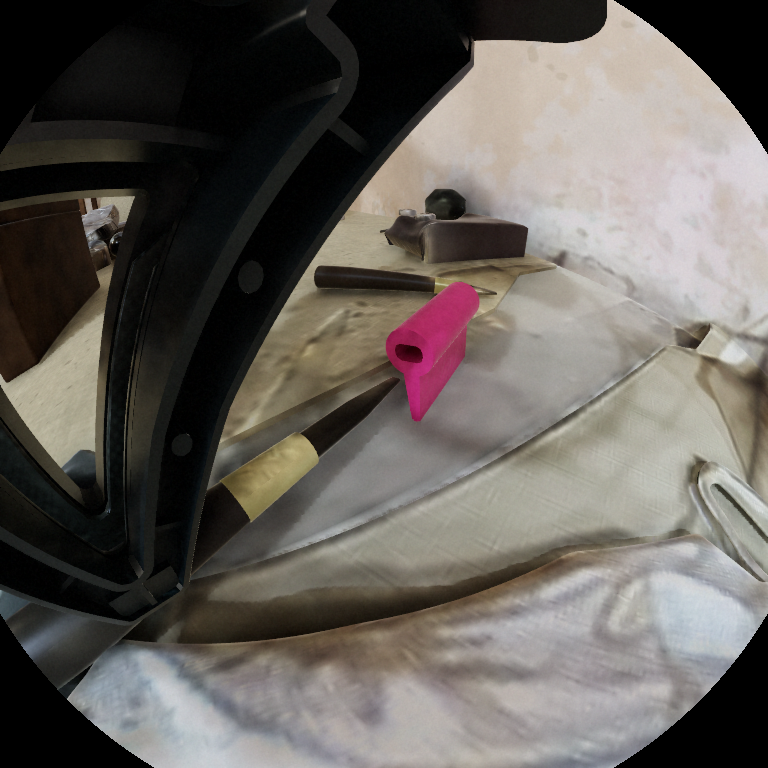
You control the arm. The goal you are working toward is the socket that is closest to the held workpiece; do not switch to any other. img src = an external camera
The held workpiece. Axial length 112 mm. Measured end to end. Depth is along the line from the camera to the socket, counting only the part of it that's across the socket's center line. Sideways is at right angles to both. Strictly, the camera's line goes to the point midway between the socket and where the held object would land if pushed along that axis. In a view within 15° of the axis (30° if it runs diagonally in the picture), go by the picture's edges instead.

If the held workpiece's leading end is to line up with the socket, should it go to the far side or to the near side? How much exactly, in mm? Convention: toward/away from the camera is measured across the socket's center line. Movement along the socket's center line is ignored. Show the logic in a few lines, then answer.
Leading end at (395, 379), socket at (408, 353)
Gap along the axis ≈ 6.3 mm
Pushed straight in, it lands at (406, 367)
Its miss has a component of 11.4 px to the far side
Scale that way ≈ 2.69 px/mm
Offset = 11.4 / 2.69 = 4.2 mm
=> Near side, 4.2 mm
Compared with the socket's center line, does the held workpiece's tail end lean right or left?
Left
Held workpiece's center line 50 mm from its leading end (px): (236, 501)
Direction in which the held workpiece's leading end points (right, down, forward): [0.60, -0.45, 0.66]
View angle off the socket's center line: 41 degrees
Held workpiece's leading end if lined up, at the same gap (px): (397, 365)
